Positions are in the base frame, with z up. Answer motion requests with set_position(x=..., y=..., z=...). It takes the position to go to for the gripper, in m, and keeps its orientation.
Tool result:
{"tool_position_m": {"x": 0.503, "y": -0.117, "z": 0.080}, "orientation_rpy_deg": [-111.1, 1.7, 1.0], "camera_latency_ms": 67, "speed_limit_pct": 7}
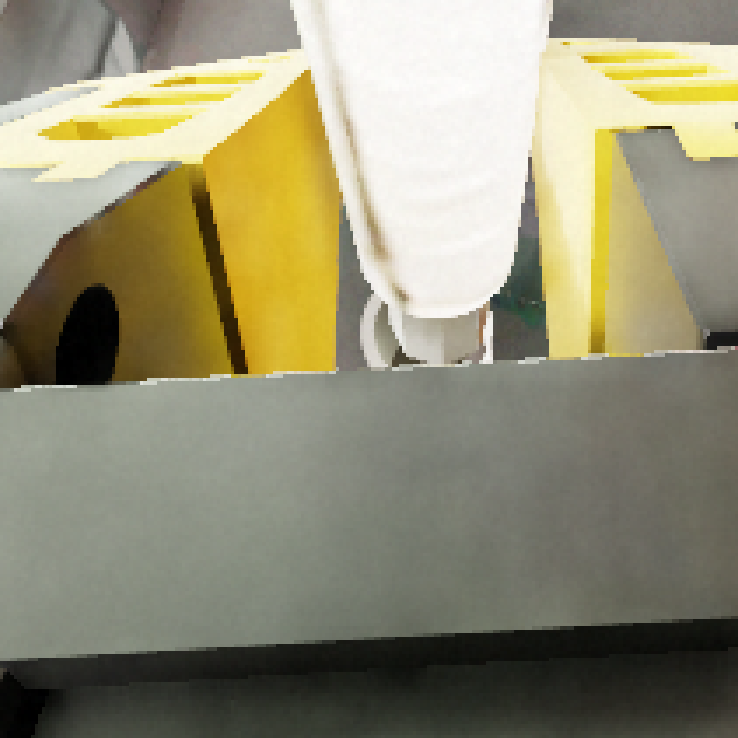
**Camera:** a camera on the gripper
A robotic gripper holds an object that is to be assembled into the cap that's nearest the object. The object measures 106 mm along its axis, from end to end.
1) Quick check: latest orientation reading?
[-111.1, 1.7, 1.0]

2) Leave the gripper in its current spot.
set_position(x=0.503, y=-0.117, z=0.080)
